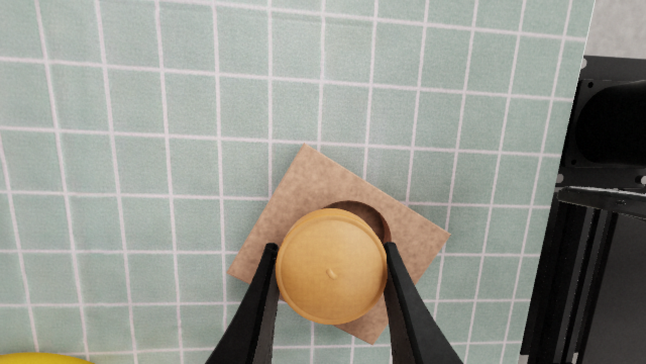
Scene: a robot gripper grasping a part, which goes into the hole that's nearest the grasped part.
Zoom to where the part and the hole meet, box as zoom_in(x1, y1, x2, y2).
zoom_in(230, 120, 430, 320)
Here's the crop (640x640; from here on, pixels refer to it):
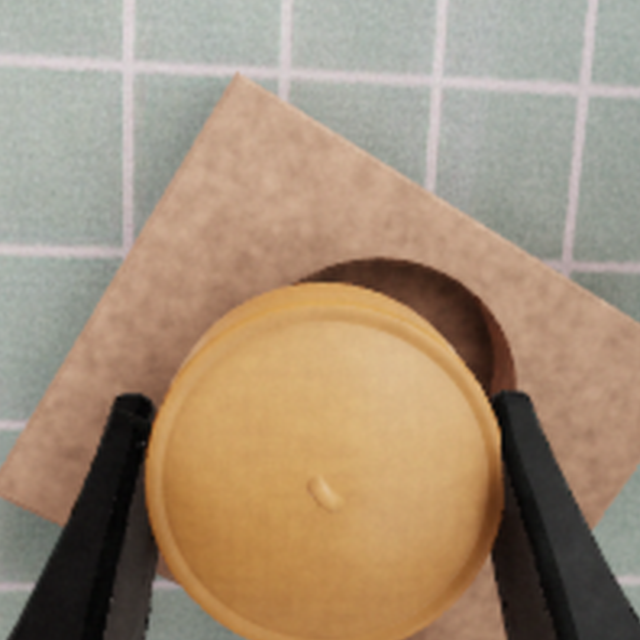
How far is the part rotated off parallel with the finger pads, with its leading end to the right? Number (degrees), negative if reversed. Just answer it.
-1
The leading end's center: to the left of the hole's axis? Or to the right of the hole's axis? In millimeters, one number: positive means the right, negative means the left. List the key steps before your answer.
Leading end at (321, 440), hole at (374, 400)
Gap along the axis ≈ 14.6 mm
Pushed straight in, it lands at (314, 406)
Its miss has a component of 58.9 px to the left
Scale that way ≈ 4.65 px/mm
Offset = 58.9 / 4.65 = 12.7 mm
So: -12.7
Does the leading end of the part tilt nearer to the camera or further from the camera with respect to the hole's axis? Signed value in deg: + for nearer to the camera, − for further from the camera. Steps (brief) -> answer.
Leading end at (321, 440)
20 mm back along its center line: (325, 489)
If it were straight, that would be at (334, 500)
The difference has a component of 12.8 px nearer to the camera
At about 5.54 px/mm, that's 12.8 / 5.54 = 2.3 mm
Its back end leans asin(2.3 / 20) = 7° that way, so its leading end points further from the camera
So: -7
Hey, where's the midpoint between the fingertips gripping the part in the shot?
(322, 412)
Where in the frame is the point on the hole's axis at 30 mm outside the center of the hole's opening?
(405, 477)
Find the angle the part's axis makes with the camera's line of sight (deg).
23
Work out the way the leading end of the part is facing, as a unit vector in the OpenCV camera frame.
[0.00, -0.06, 1.00]
